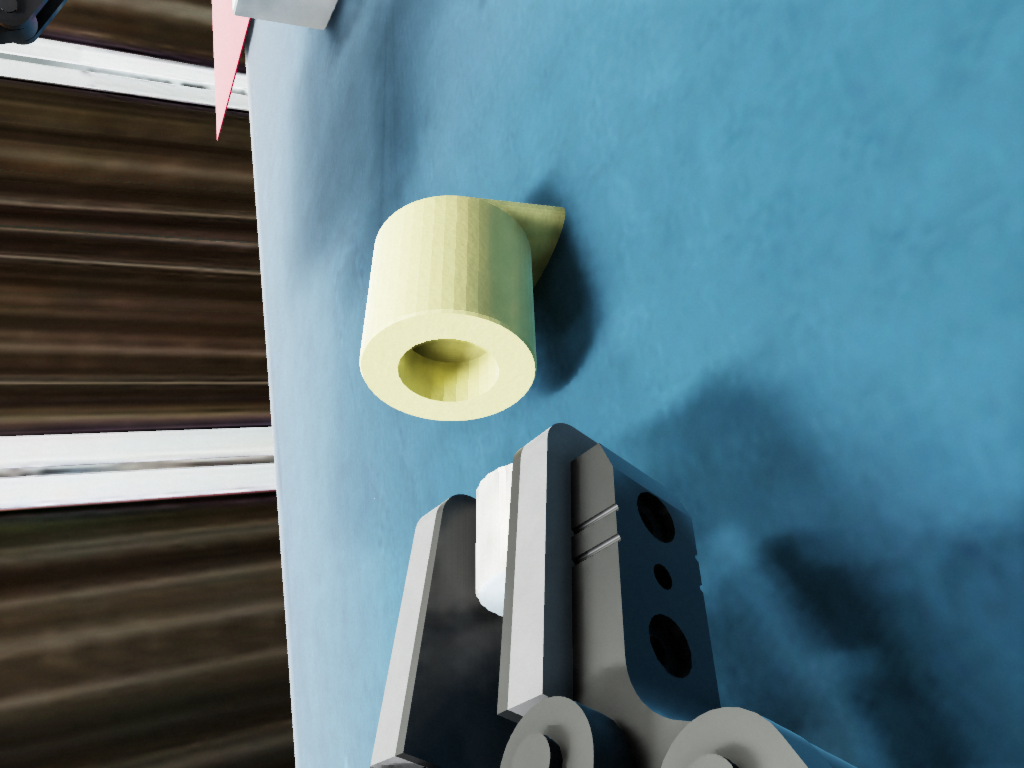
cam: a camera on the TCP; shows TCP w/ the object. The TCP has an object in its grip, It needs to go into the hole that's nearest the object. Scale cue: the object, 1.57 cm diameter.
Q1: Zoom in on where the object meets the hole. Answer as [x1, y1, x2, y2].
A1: [290, 70, 820, 600]
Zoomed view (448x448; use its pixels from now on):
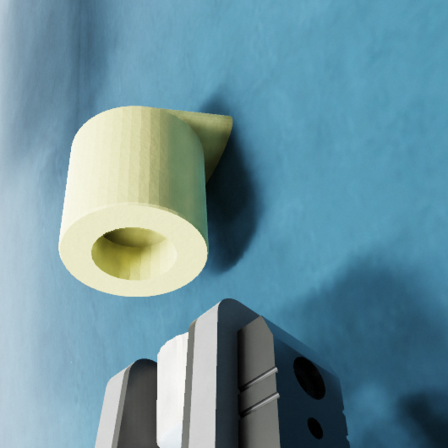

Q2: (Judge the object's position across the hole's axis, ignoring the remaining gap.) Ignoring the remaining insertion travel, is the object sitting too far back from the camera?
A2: No.

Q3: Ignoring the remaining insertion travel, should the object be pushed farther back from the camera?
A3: Yes.

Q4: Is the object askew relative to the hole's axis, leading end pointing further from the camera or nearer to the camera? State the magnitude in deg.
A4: 5.6° further

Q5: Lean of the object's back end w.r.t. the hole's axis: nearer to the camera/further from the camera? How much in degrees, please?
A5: 5.6° nearer

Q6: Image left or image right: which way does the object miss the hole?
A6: Image right

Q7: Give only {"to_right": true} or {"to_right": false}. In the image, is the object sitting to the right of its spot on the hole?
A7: {"to_right": true}

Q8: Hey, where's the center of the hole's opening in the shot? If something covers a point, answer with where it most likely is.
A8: (134, 255)

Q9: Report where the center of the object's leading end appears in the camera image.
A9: (202, 357)

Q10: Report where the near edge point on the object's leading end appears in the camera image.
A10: (205, 329)

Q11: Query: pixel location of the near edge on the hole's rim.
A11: (132, 227)

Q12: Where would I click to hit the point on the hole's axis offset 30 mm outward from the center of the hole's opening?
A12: (129, 377)

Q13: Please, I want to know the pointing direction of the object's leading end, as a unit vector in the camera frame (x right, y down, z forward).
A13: [-0.03, -0.73, 0.68]

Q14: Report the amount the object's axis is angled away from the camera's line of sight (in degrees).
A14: 55.3

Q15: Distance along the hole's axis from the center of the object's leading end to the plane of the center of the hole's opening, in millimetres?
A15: 33 mm

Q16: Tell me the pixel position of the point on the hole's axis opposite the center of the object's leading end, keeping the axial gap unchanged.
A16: (128, 393)

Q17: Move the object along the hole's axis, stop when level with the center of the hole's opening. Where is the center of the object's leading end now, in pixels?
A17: (197, 213)
